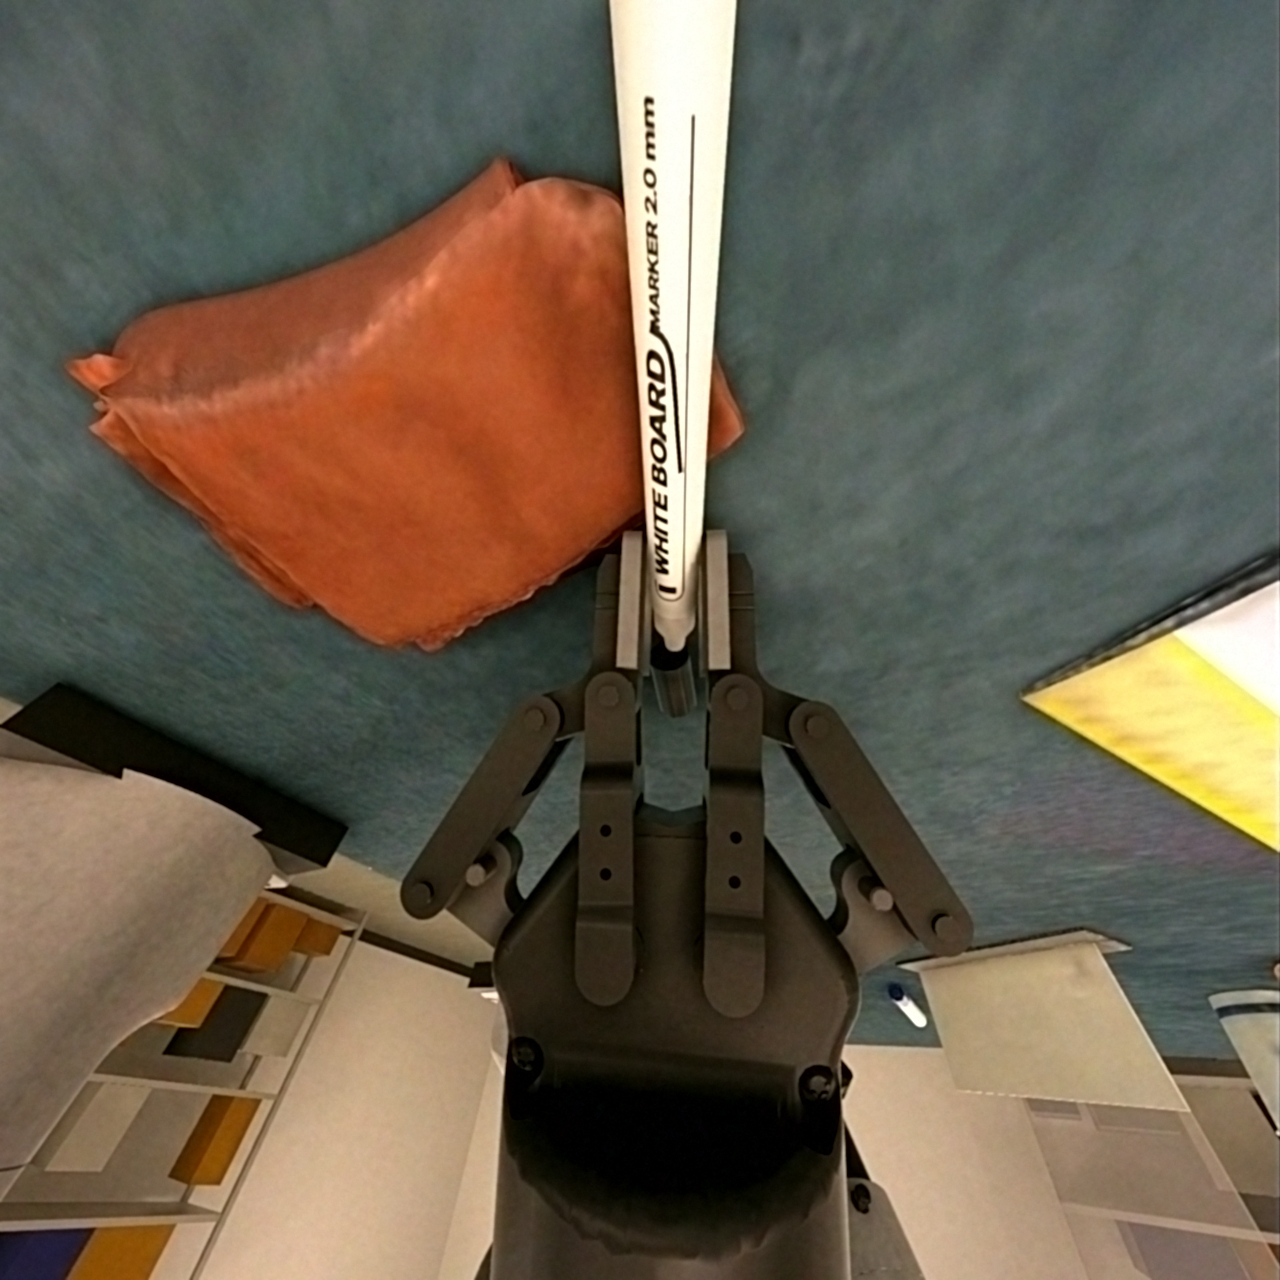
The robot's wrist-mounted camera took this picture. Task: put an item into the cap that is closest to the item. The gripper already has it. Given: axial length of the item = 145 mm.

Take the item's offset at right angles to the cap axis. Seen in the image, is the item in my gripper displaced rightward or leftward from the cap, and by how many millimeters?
Rightward, 2 mm
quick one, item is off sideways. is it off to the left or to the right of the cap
to the right
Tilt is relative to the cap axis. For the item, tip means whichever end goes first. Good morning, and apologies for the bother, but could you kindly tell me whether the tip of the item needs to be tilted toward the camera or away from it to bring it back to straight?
Toward
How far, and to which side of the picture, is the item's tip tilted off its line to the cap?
6° to the left
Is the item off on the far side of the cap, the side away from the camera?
No
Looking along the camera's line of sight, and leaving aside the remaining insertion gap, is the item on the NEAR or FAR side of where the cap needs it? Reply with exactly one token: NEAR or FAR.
NEAR
